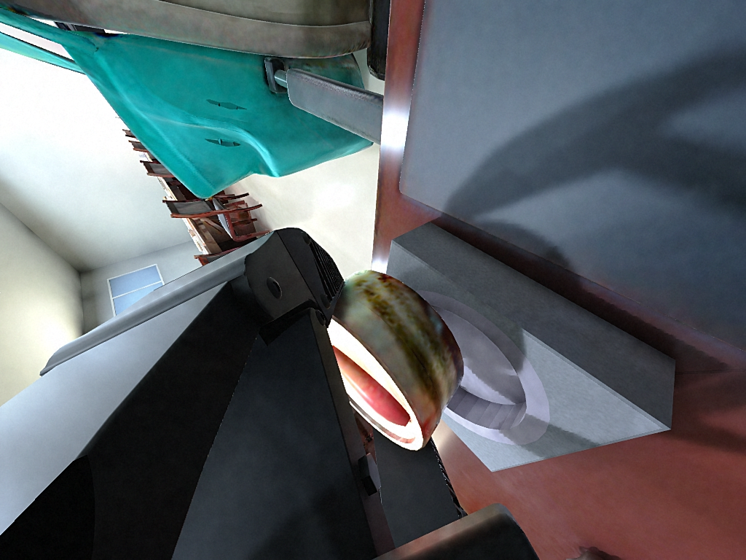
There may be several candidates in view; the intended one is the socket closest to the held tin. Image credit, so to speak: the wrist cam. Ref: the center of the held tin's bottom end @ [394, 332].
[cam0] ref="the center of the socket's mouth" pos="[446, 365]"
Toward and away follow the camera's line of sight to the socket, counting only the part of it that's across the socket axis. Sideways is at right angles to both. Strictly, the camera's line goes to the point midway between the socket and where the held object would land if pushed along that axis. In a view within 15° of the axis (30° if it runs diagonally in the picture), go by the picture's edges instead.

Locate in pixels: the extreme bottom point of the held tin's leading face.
[453, 388]
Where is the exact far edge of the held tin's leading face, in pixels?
[378, 356]
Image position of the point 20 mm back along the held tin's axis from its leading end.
[368, 358]
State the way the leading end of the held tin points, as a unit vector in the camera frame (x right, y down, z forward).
[0.67, -0.50, 0.55]
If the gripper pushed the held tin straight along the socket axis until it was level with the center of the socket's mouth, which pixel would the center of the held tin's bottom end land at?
[413, 316]
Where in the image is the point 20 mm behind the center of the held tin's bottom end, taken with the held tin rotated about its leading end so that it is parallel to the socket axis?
[366, 355]
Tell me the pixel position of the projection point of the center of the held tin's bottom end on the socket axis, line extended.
[428, 385]
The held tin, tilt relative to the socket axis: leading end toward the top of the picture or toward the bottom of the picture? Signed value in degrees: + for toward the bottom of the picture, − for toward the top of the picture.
-6
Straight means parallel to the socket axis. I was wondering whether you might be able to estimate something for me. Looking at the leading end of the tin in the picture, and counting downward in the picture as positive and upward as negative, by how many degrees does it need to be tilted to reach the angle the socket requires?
+6°
